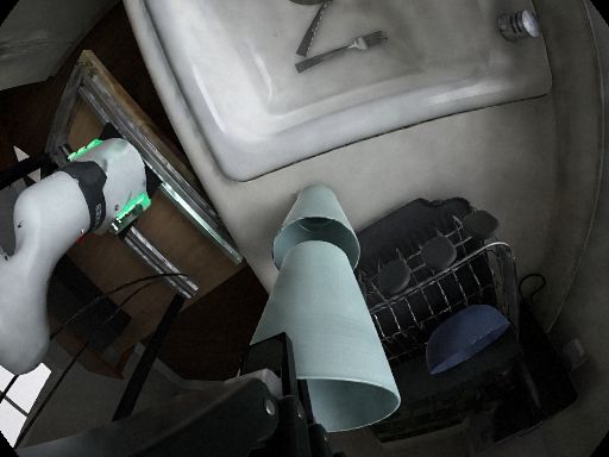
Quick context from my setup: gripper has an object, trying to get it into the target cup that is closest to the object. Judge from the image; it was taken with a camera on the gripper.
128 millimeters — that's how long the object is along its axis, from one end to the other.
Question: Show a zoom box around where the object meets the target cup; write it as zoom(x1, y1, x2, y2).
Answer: zoom(130, 117, 470, 457)
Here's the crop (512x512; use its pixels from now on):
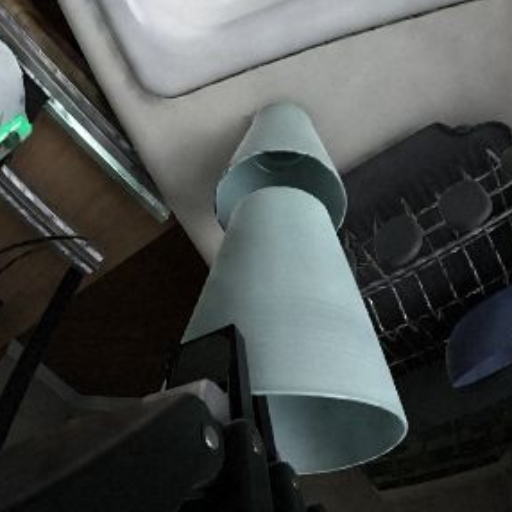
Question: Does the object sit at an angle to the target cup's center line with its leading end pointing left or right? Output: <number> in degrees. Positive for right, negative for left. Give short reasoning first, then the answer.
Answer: Leading end at (280, 225)
50 mm back along its center line: (279, 289)
If it were straight, that would be at (278, 290)
The difference has a component of 1.5 px right
At about 2.11 px/mm, that's 1.5 / 2.11 = 0.7 mm
Its rear end leans asin(0.7 / 50) = 1° that way, so its leading end points left
Answer: -1
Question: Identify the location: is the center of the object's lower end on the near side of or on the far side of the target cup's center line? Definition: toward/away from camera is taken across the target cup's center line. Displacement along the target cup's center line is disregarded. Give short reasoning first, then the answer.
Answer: Leading end at (280, 225), target cup at (280, 208)
Gap along the axis ≈ 31.4 mm
Pushed straight in, it lands at (281, 194)
Its miss has a component of 13.5 px to the near side
Scale that way ≈ 1.25 px/mm
Offset = 13.5 / 1.25 = 10.8 mm
Answer: near side
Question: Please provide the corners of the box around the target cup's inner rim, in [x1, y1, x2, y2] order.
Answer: [216, 151, 344, 255]
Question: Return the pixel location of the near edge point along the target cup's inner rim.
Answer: (282, 150)
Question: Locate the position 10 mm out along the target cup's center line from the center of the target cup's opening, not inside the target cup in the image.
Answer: (280, 217)
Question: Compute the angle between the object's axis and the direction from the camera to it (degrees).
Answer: 38°
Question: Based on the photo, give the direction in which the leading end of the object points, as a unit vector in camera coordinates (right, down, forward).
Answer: [0.04, -0.49, 0.87]
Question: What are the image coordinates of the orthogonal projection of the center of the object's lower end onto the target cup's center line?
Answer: (279, 239)
